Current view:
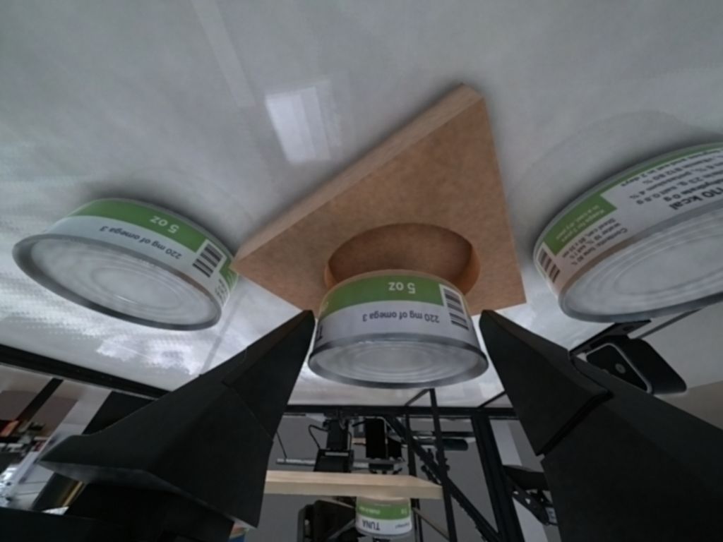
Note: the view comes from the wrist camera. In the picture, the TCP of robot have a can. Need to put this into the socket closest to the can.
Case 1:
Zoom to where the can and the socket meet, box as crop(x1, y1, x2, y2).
crop(300, 120, 560, 380)
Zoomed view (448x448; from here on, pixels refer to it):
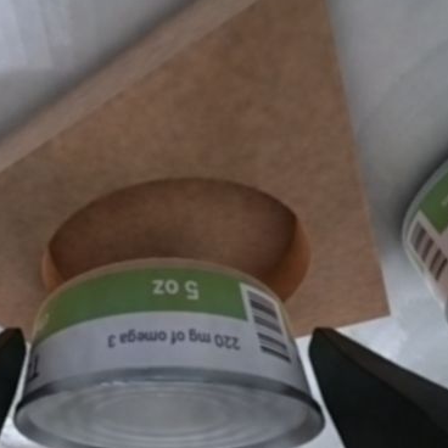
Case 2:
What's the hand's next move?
Move the can 6.2 mm right and 15.0 mm closer to the camera. Then push it straight in.
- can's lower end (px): (156, 328)
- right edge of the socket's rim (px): (306, 271)
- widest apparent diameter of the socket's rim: 269 px
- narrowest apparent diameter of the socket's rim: 165 px
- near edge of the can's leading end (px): (146, 254)
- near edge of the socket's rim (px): (165, 178)
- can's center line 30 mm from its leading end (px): (160, 417)
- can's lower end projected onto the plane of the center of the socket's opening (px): (154, 308)
